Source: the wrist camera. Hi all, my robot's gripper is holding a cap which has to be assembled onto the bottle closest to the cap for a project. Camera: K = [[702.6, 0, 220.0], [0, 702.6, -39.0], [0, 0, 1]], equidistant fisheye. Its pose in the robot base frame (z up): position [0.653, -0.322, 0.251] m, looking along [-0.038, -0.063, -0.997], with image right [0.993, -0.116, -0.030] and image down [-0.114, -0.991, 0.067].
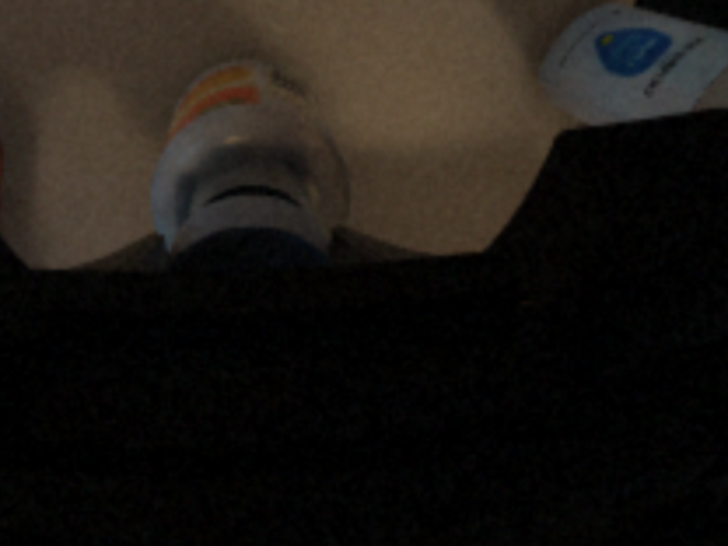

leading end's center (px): (250, 261)
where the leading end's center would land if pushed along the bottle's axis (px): (250, 250)
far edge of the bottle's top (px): (252, 295)

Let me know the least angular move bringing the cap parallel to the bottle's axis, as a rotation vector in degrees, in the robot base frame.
[-7, 1, 0]

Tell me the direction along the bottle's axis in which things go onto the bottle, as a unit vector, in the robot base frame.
[0.00, 0.00, -1.00]
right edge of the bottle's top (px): (315, 239)

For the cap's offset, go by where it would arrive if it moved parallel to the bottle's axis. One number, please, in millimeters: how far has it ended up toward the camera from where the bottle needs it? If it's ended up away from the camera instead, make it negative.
-2.5 mm

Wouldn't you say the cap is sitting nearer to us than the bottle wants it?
No

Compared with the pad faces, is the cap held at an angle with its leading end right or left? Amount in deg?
Hard to tell from this view: somewhere between 51.0 deg left and 13.0 deg right. A closer look or another angle would help.

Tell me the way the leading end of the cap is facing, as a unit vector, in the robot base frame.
[0.01, 0.12, -0.99]
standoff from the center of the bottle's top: 5.8 mm

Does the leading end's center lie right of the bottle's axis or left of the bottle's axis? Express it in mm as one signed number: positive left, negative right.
+0.4

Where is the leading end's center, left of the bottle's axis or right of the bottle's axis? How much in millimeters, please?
0.4 mm left
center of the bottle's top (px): (251, 242)

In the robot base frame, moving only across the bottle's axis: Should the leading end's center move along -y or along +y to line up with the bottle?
+y
